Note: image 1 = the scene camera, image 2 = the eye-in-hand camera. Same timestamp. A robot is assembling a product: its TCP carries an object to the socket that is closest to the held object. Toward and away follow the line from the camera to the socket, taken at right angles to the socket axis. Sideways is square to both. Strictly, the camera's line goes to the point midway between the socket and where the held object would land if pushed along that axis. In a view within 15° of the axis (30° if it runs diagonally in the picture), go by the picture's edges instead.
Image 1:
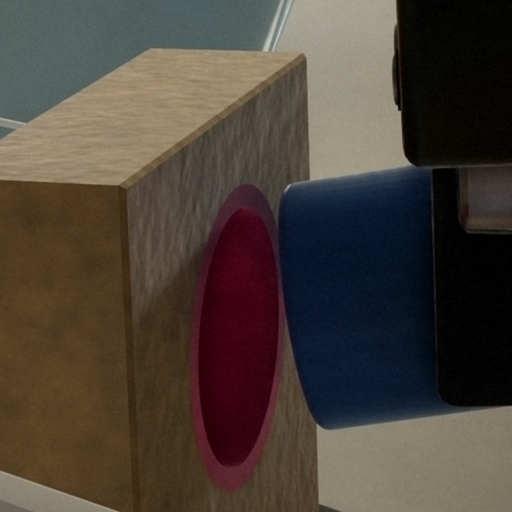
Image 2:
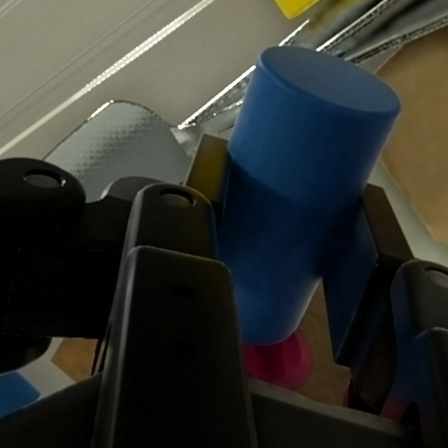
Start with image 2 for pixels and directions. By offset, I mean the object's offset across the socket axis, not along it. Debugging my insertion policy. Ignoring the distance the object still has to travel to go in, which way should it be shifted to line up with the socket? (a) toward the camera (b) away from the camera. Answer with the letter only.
b
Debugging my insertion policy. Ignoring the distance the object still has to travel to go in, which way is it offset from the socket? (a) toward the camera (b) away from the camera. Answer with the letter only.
a
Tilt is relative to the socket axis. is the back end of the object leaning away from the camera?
no
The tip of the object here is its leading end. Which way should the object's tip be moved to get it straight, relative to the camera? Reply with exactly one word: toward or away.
toward
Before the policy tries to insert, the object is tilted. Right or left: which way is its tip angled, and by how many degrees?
Right, 10.5 degrees
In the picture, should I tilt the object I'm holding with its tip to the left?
Yes
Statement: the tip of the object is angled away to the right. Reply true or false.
true
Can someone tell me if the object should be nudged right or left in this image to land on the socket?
It should be nudged right.
